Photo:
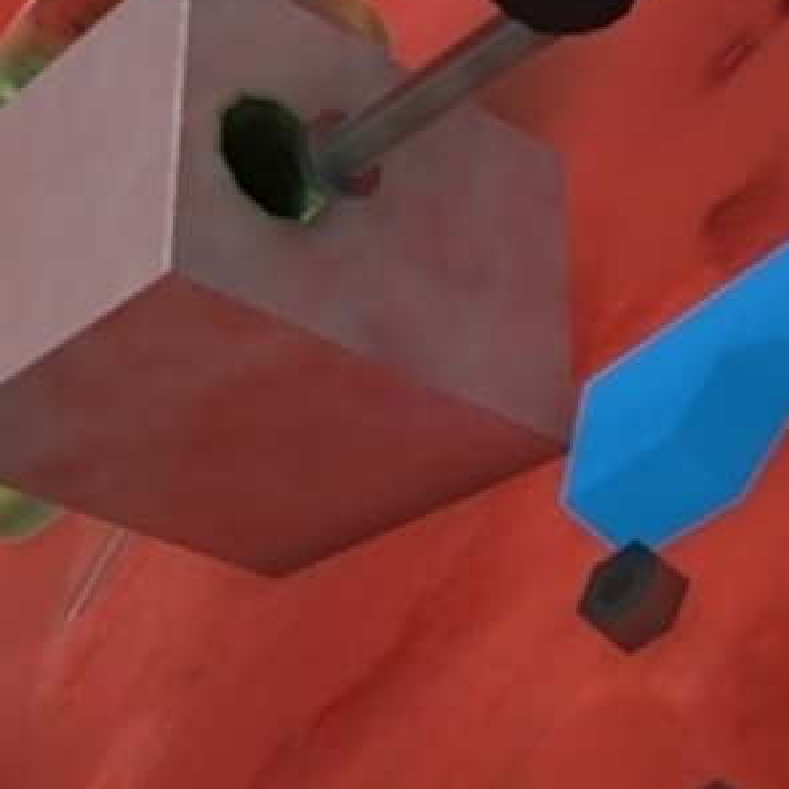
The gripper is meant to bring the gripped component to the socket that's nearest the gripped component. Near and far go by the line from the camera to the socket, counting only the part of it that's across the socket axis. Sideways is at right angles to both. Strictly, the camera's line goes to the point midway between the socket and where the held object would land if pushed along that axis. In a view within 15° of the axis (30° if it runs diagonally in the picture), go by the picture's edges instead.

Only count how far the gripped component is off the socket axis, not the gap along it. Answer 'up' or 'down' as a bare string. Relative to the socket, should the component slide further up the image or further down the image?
up
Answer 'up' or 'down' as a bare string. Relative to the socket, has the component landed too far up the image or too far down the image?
down
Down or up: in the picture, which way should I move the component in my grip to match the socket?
up
